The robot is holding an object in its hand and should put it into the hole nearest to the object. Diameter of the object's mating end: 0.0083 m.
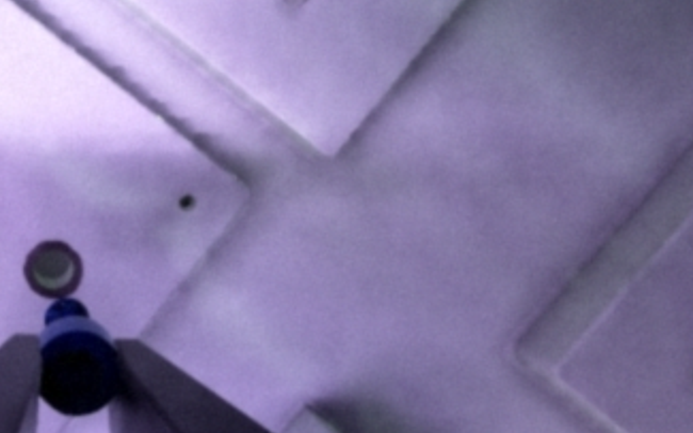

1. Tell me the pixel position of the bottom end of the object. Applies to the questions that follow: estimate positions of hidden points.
[66, 318]

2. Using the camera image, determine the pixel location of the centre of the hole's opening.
[53, 270]

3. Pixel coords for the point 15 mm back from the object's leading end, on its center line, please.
[72, 344]

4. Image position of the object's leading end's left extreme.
[44, 318]

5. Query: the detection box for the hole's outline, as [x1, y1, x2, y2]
[33, 250, 73, 290]

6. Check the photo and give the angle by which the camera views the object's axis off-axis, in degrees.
17°

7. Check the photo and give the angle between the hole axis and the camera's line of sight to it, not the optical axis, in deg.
13°

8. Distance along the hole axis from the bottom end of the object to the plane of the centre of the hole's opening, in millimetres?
Hard to tell from nearly end-on: probably 9 to 25 mm. A look from the side would settle it.

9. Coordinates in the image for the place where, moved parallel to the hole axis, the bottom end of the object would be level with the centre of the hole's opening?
[60, 290]

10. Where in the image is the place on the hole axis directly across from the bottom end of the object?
[58, 295]

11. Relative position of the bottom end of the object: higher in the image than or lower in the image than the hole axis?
lower

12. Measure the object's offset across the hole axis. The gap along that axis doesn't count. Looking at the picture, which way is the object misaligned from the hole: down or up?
Down

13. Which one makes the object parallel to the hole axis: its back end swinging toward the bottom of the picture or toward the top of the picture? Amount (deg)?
down, 1°
